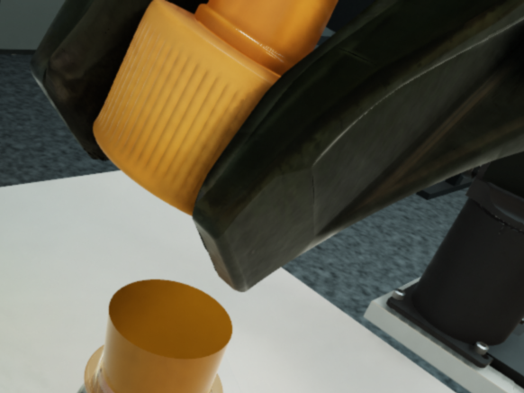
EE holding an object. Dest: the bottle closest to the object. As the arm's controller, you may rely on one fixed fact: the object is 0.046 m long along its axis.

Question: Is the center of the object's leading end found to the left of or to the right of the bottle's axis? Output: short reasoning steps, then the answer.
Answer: Lower end at (181, 174), bottle at (171, 315)
Gap along the axis ≈ 30.2 mm
Pushed straight on, it lands at (149, 320)
Its miss has a component of 20.9 px left
Scale that way ≈ 5.06 px/mm
Offset = 20.9 / 5.06 = 4.1 mm
Answer: left

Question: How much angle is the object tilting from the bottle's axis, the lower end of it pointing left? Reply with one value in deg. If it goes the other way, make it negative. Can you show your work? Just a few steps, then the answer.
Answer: Lower end at (181, 174)
20 mm back along its center line: (248, 50)
If it were straight, that would be at (211, 36)
The difference has a component of 39.4 px right
At about 7.2 px/mm, that's 39.4 / 7.2 = 5.5 mm
Its top leans asin(5.5 / 20) = 16° that way, so its lower end points left
Answer: 16

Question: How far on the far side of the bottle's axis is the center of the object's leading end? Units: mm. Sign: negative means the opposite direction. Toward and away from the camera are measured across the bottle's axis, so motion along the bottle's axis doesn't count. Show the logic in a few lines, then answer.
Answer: Lower end at (181, 174), bottle at (171, 315)
Gap along the axis ≈ 30.2 mm
Pushed straight on, it lands at (149, 320)
Its miss has a component of 9.9 px to the near side
Scale that way ≈ 3.05 px/mm
Offset = 9.9 / 3.05 = 3.2 mm
Answer: -3.2

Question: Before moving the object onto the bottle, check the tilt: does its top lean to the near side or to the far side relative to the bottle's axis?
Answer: far side
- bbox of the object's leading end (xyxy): [91, 120, 262, 233]
